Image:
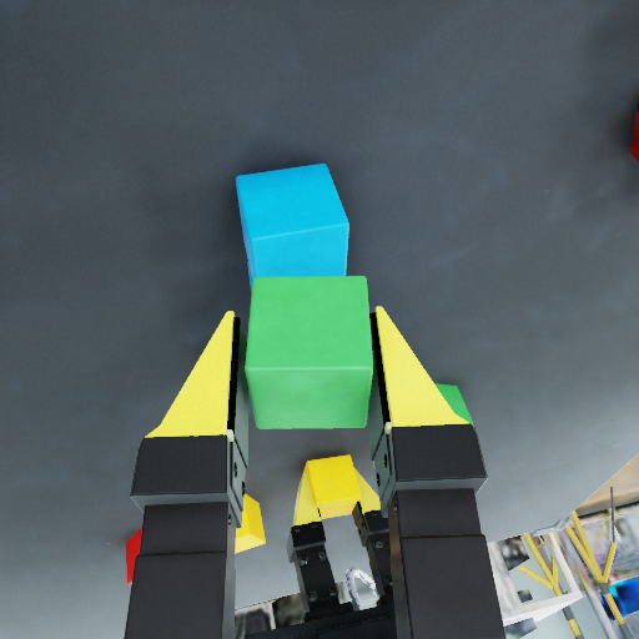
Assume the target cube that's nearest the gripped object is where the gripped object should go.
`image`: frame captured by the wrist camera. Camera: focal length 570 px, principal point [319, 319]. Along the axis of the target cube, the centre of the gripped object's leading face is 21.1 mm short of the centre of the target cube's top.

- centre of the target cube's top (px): [301, 266]
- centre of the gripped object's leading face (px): [310, 310]
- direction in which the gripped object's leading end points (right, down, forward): [-0.01, -0.79, 0.61]
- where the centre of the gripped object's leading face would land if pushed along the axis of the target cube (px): [295, 256]
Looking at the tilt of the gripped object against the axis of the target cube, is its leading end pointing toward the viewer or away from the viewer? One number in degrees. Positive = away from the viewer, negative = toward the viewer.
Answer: 4
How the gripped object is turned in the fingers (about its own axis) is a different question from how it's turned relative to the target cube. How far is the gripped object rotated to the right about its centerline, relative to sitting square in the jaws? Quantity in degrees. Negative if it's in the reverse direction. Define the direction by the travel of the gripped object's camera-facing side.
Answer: 0
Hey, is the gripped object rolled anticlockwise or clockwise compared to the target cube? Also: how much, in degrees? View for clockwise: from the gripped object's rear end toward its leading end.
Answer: 1 deg anticlockwise
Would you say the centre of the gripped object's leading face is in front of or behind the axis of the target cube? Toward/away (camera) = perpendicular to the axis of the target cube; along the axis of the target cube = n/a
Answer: in front
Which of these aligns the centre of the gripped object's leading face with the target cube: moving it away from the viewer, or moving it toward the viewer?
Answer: away
